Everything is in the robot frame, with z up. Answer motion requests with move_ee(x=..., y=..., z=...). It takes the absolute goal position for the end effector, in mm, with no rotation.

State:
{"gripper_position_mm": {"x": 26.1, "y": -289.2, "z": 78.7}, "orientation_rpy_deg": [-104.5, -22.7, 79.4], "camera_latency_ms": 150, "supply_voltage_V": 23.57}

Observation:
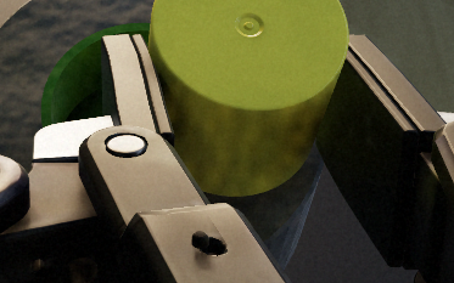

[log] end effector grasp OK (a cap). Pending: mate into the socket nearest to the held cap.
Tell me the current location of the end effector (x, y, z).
{"x": 26.1, "y": -289.2, "z": 78.7}

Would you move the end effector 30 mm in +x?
move_ee(x=56.1, y=-289.2, z=78.7)
